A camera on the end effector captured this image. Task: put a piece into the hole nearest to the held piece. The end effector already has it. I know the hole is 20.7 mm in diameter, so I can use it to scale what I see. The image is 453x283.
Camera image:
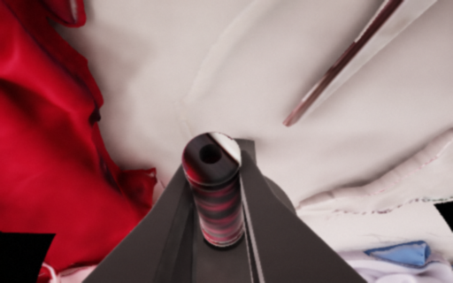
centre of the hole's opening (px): (223, 228)
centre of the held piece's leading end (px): (223, 226)
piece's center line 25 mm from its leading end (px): (218, 198)
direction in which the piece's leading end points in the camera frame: [0.06, 0.57, 0.82]
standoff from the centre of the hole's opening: 15 mm
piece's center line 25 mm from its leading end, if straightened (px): (217, 197)
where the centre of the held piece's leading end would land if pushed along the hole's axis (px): (225, 240)

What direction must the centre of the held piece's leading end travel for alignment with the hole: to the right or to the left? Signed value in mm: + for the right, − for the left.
0

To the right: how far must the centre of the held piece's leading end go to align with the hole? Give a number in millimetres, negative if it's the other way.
0

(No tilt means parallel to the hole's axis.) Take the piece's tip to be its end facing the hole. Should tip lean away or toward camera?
toward

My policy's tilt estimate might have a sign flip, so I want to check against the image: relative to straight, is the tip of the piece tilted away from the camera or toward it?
The tip is tilted away from the camera.

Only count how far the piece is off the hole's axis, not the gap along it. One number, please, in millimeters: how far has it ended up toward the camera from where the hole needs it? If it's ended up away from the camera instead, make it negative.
+5 mm

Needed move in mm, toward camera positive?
-5 mm
